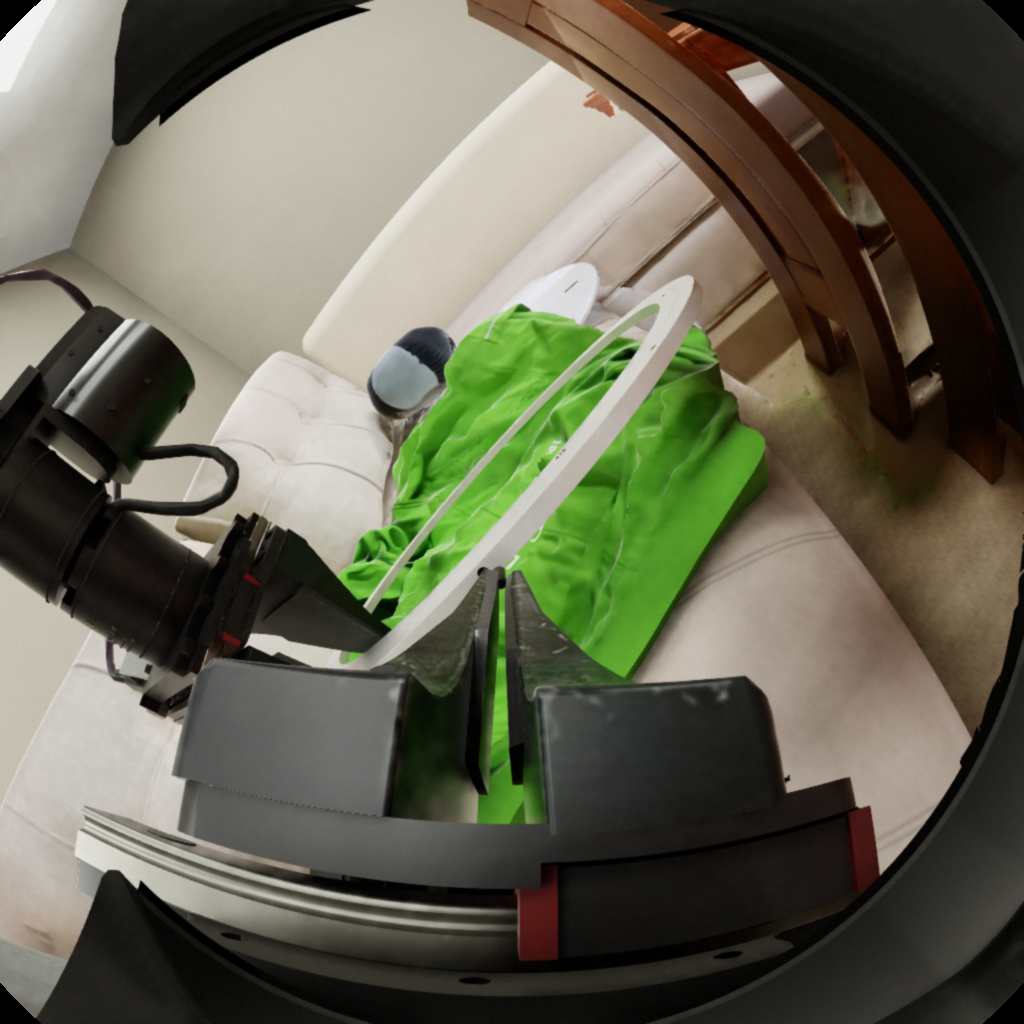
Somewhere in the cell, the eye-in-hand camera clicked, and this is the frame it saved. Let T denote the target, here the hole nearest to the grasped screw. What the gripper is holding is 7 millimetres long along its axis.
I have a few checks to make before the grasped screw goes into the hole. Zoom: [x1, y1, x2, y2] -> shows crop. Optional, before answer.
[450, 530, 550, 630]
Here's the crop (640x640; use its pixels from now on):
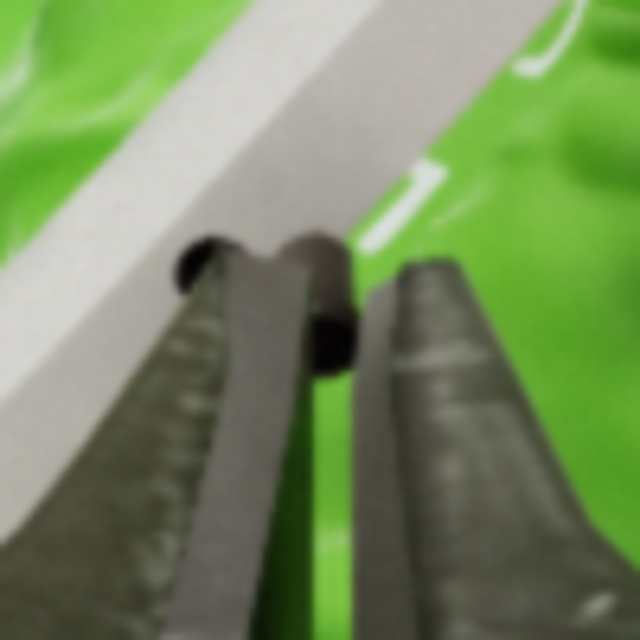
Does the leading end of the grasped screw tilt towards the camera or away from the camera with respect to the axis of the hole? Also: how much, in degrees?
Towards, 16°
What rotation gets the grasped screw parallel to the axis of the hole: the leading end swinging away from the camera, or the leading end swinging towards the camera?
Away
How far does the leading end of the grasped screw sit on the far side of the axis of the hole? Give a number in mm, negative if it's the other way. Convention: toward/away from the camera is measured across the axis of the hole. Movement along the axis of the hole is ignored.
-2.9
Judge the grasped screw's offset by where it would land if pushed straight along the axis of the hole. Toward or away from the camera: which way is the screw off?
Toward the camera
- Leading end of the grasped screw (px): (314, 265)
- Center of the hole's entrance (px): (216, 275)
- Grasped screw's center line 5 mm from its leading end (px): (317, 324)
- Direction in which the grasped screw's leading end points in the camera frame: [-0.05, -0.49, 0.87]
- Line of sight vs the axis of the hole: 21°
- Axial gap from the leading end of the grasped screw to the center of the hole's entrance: 5.5 mm
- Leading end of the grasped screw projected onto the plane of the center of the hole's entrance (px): (314, 229)
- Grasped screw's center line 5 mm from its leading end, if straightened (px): (314, 300)
